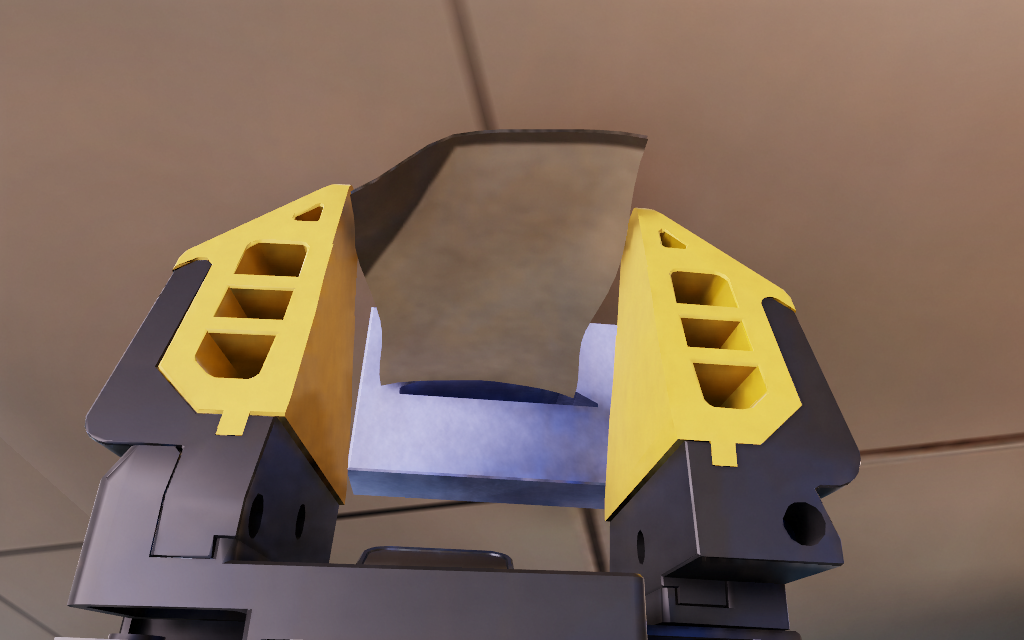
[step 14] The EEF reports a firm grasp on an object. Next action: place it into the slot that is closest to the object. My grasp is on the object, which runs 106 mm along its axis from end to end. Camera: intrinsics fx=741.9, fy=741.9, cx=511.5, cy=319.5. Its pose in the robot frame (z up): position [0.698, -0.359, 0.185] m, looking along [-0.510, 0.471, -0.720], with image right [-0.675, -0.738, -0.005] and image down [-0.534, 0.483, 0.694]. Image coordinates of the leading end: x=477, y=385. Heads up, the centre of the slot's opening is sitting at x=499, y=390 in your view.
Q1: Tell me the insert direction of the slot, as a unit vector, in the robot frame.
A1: [-0.65, 0.72, -0.25]
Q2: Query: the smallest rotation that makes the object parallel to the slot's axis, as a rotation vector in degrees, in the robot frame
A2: [1, 1, 1]
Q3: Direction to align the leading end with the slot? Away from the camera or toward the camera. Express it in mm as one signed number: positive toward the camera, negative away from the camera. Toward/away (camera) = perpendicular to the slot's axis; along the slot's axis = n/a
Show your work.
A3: Leading end at x=477, y=385, slot at x=499, y=390
Gap along the axis ≈ 0.2 mm
Pushed straight in, it lands at x=477, y=386
Its miss has a component of 1.2 px away from the camera
Scale that way ≈ 3.05 px/mm
Offset = 1.2 / 3.05 = 0.4 mm
Answer: 0.4
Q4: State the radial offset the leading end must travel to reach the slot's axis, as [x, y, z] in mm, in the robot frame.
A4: [-5.0, -4.2, 0.9]
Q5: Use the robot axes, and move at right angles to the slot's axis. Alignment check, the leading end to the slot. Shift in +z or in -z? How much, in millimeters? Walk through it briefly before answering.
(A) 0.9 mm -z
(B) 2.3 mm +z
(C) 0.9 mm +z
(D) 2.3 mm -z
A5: Move right ≈ 6.6 mm, along [-0.75, -0.66, 0.08]
Move away from the camera ≈ -0.4 mm, along [0.11, -0.24, -0.96]
z: 6.6 × 0.08 + -0.4 × -0.96 = 0.9 mm
Answer: C
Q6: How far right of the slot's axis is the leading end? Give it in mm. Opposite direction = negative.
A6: -6.6
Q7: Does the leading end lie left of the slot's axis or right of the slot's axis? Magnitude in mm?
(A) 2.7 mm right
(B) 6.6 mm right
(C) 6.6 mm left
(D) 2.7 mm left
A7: C
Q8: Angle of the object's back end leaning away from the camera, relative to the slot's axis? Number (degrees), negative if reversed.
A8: -1
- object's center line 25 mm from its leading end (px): x=483, y=345
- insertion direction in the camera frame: [-0.09, 0.52, 0.85]
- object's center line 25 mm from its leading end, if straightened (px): x=482, y=344
